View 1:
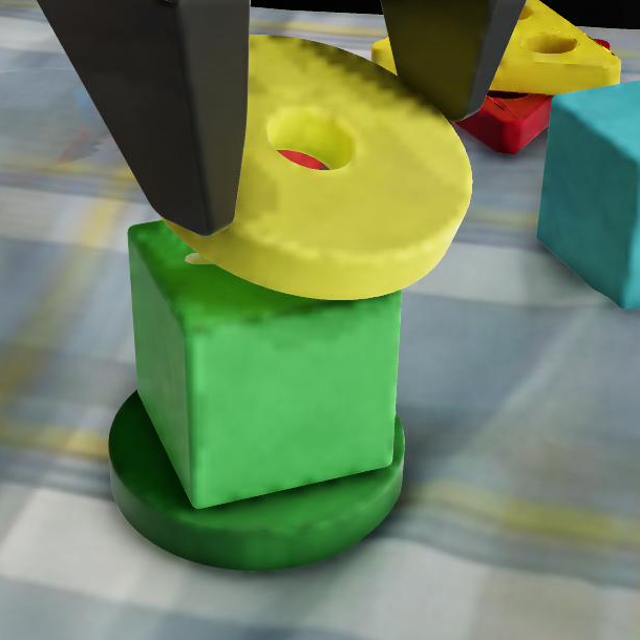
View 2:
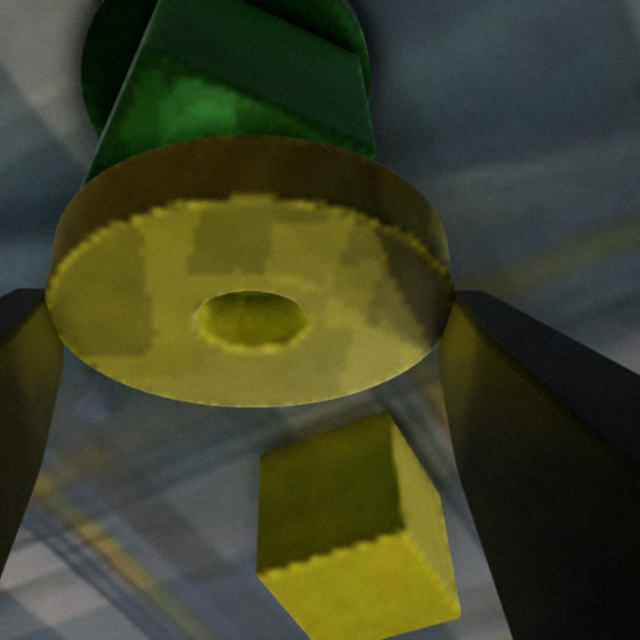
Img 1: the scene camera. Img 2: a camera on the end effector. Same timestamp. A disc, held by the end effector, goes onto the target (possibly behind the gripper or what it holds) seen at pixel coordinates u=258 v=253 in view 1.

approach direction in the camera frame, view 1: [0.03, 0.84, 0.55]
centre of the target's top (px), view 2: [212, 201]
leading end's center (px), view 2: [251, 263]

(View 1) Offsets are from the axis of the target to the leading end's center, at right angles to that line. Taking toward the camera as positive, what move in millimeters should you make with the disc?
2.2 mm

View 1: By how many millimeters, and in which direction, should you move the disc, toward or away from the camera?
2.2 mm toward the camera
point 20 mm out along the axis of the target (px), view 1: [257, 119]
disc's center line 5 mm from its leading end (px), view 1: [306, 153]
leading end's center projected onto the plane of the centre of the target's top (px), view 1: [295, 245]
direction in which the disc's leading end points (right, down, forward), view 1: [-0.22, 0.66, 0.72]
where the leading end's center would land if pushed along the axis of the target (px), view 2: [254, 216]

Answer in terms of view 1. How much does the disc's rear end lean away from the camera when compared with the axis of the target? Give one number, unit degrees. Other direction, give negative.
-14
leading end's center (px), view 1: [296, 181]

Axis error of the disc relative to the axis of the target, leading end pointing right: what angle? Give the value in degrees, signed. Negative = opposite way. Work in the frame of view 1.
-15

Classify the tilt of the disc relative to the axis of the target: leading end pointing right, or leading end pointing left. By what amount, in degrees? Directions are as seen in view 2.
left, 3°

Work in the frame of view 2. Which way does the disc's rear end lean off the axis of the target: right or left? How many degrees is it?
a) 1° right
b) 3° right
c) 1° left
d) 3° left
b
